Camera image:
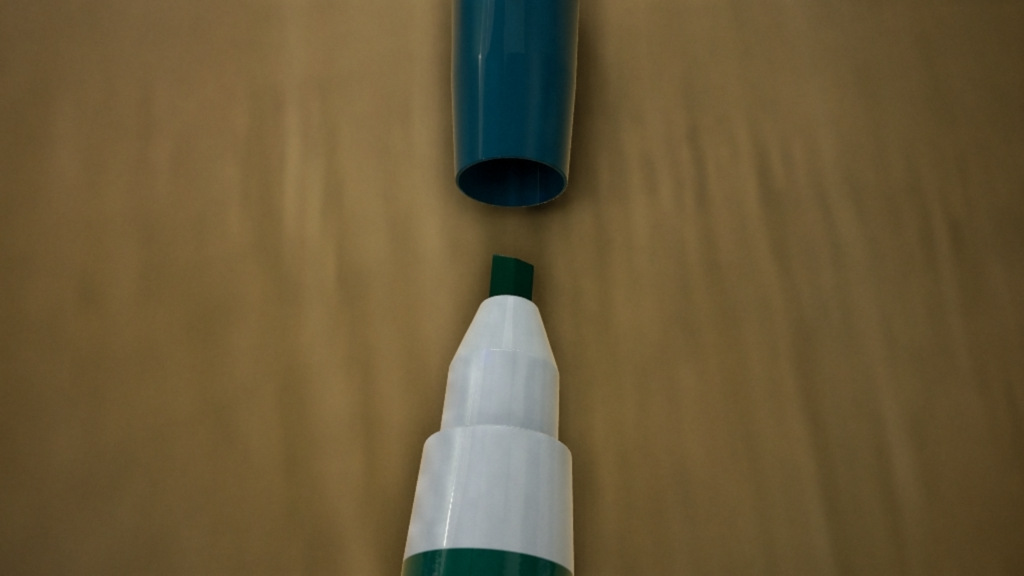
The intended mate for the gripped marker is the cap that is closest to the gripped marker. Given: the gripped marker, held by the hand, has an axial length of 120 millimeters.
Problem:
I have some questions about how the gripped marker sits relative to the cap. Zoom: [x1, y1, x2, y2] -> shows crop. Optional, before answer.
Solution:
[300, 0, 790, 490]
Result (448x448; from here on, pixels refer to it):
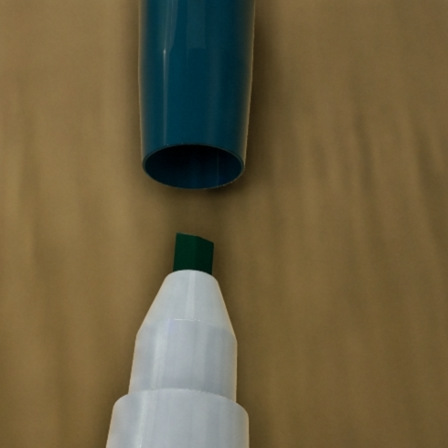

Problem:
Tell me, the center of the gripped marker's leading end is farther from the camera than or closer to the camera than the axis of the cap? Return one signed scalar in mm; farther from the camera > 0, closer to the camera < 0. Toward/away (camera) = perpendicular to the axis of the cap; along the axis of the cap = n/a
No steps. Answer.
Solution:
-5.0

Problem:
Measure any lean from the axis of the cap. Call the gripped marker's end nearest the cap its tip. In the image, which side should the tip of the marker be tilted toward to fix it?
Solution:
Left

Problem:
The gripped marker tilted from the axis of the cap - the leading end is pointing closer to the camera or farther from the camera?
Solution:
farther
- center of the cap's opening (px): (193, 167)
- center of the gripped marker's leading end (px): (191, 231)
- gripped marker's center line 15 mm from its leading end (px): (182, 339)
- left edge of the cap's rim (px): (144, 166)
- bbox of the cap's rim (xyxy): [145, 144, 241, 188]
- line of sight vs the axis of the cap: 63 degrees
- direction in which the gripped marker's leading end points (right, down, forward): [0.07, -0.88, 0.47]
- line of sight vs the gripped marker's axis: 60 degrees
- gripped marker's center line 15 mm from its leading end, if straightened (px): (188, 344)
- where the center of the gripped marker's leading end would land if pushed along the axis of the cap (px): (193, 149)
